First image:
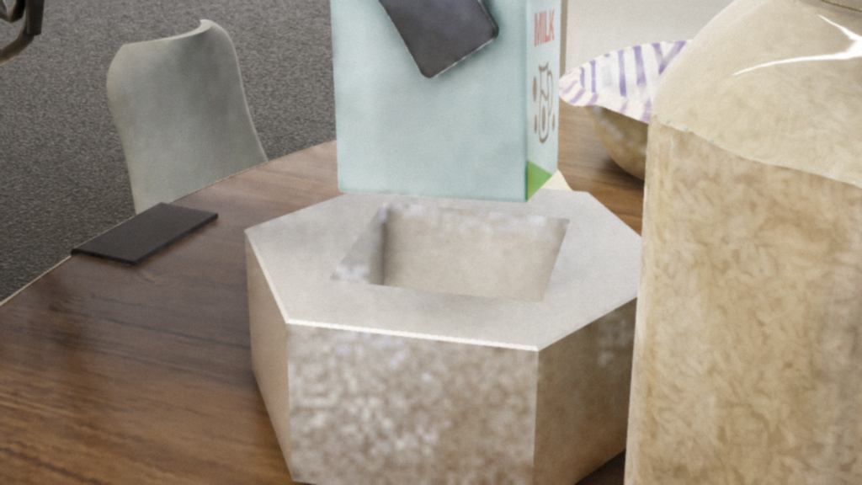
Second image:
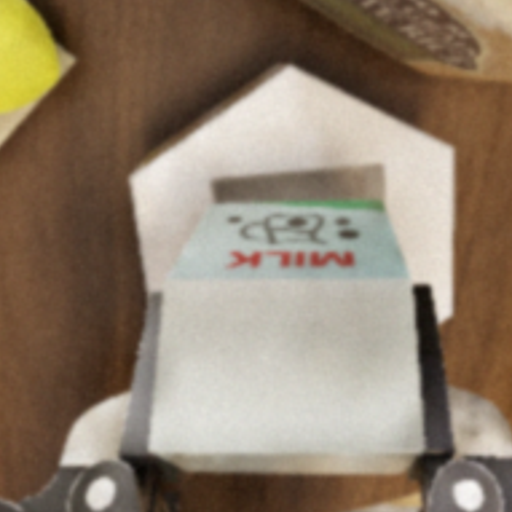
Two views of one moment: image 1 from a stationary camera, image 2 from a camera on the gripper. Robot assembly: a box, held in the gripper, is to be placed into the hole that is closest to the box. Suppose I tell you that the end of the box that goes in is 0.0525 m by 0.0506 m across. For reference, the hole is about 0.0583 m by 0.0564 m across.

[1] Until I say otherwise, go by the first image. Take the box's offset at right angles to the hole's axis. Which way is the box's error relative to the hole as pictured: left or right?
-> Left
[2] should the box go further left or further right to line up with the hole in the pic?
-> further right
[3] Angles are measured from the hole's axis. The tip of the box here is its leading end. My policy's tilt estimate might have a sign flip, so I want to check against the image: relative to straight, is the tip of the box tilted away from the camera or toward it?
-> The tip is tilted toward the camera.
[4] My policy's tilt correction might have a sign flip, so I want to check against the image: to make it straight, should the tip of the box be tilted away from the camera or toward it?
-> The tip should be tilted away from the camera.
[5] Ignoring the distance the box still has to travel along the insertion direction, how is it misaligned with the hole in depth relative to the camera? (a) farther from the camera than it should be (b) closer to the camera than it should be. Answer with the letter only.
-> a
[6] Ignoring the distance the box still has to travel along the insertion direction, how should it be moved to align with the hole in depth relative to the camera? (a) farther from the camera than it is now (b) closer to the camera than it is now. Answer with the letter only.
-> b
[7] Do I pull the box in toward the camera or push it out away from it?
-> Pull it in toward the camera, 4 mm.
